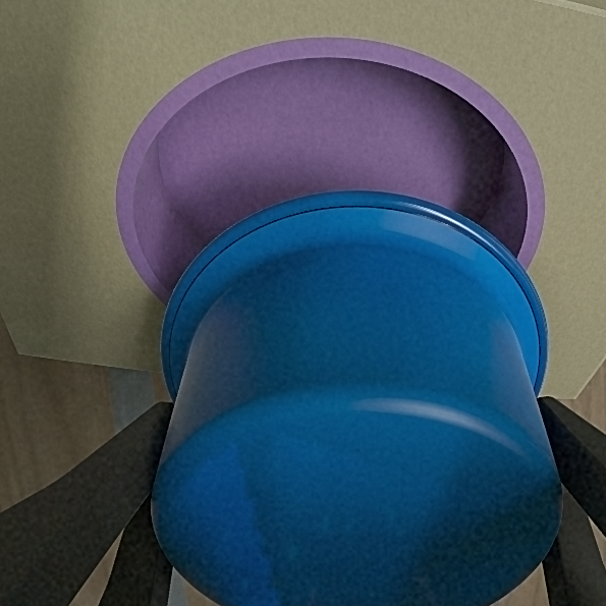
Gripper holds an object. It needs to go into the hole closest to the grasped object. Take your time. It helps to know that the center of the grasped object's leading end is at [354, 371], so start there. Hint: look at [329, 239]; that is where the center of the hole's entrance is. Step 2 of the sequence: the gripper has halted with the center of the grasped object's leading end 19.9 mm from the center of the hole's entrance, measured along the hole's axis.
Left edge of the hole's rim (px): [137, 240]
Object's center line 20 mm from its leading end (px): [355, 437]
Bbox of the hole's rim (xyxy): [134, 58, 527, 356]
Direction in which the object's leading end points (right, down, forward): [0.00, -0.46, 0.89]
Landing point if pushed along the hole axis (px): [353, 300]
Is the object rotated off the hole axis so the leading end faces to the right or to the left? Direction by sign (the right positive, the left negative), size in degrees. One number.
0
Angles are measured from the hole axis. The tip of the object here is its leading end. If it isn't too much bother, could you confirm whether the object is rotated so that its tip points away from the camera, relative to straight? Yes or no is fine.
Yes
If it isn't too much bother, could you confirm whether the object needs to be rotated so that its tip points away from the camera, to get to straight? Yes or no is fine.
No
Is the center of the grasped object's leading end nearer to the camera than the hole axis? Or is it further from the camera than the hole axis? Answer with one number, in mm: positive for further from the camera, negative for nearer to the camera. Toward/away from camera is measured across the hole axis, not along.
19.4
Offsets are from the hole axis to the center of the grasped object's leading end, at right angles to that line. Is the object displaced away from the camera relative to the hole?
Yes
